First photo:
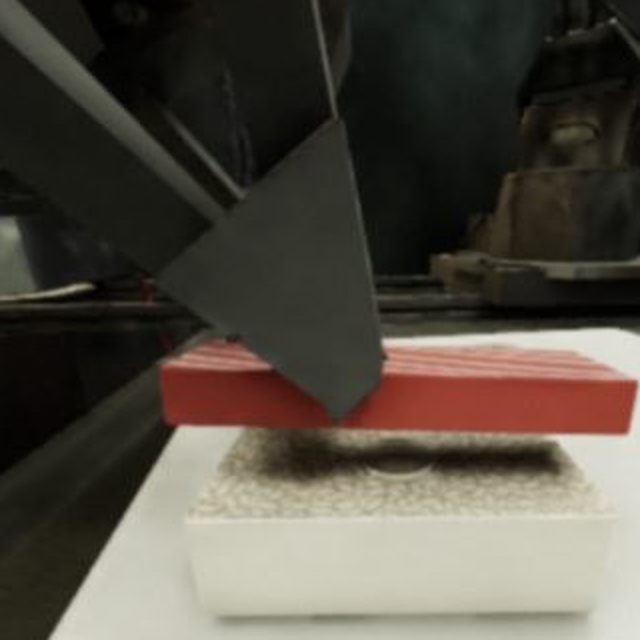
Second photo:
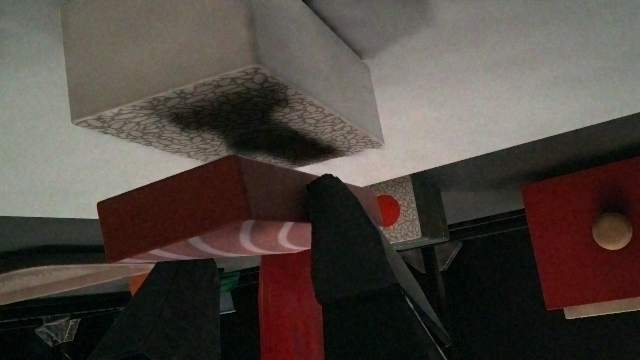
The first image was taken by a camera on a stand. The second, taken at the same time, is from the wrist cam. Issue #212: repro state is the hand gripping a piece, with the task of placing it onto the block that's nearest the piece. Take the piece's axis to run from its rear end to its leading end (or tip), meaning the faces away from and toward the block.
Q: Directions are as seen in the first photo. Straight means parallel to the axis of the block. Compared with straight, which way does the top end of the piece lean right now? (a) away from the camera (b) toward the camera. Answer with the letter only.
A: a
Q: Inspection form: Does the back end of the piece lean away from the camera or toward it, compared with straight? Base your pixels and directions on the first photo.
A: The back end leans 4° away from the camera.
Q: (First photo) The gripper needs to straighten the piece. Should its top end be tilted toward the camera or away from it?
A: toward
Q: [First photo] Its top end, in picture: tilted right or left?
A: right
